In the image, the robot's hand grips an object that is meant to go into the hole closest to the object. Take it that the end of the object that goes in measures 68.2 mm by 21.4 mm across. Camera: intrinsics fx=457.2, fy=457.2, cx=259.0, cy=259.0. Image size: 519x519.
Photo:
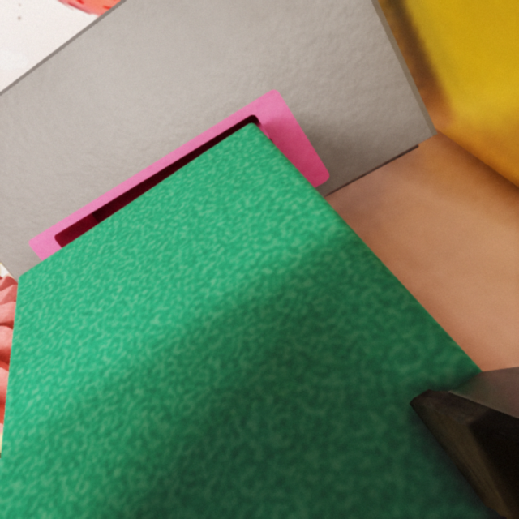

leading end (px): (160, 225)
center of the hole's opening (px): (171, 211)
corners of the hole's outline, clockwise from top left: (52, 236), (257, 109), (299, 185), (99, 297)
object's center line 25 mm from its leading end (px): (181, 288)
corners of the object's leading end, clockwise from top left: (17, 274), (255, 114), (291, 181), (79, 320)
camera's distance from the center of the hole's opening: 13.0 cm
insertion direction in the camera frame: [0.07, -0.37, 0.93]
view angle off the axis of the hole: 22°
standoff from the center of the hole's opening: 13.3 mm
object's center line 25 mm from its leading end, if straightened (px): (126, 263)
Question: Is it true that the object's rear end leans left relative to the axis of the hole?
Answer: no
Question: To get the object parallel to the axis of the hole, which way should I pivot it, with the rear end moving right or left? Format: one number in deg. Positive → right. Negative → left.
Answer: -23
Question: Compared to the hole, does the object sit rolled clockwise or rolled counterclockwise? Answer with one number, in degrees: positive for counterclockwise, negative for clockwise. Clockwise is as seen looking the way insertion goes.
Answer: -1
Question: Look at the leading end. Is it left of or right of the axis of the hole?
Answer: right
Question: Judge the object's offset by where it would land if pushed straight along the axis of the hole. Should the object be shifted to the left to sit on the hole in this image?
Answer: Yes
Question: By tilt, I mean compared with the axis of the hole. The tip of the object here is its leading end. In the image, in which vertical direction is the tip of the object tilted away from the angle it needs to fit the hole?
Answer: Up
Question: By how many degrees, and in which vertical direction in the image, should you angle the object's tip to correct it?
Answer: 15° down
